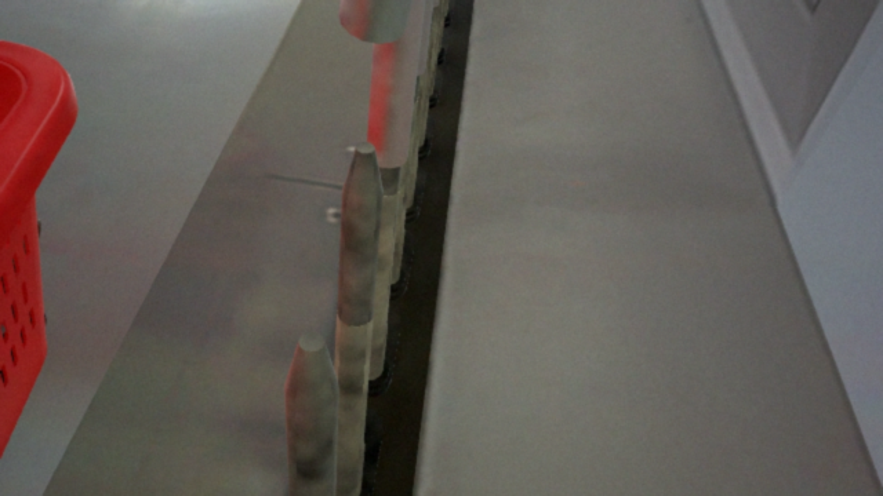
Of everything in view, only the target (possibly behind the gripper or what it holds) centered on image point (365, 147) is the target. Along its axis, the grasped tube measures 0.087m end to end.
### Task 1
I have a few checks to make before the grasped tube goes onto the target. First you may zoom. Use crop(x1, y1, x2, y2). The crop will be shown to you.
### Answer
crop(250, 0, 480, 230)
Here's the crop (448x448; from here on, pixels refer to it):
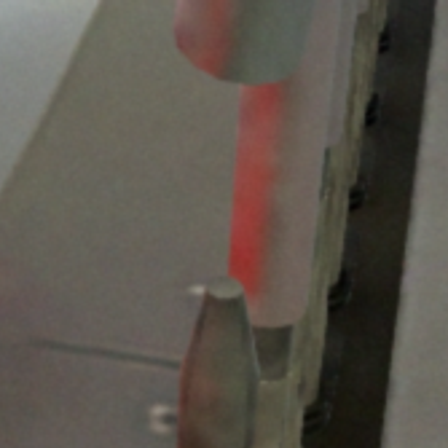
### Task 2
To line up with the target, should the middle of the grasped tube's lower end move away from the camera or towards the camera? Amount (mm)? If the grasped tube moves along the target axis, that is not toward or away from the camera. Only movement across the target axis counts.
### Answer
0.0 mm
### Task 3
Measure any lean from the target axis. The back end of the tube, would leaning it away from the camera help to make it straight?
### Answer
Yes
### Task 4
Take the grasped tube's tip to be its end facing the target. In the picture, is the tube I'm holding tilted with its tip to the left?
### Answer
Yes
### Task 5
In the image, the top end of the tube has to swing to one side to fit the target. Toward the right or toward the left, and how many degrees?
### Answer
Toward the left, 6°
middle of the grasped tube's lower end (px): [239, 40]
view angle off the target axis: 53°
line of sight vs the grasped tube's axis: 52°
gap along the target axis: 28.0 mm
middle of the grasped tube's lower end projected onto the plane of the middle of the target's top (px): [224, 286]
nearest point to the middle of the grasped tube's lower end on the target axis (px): [239, 40]
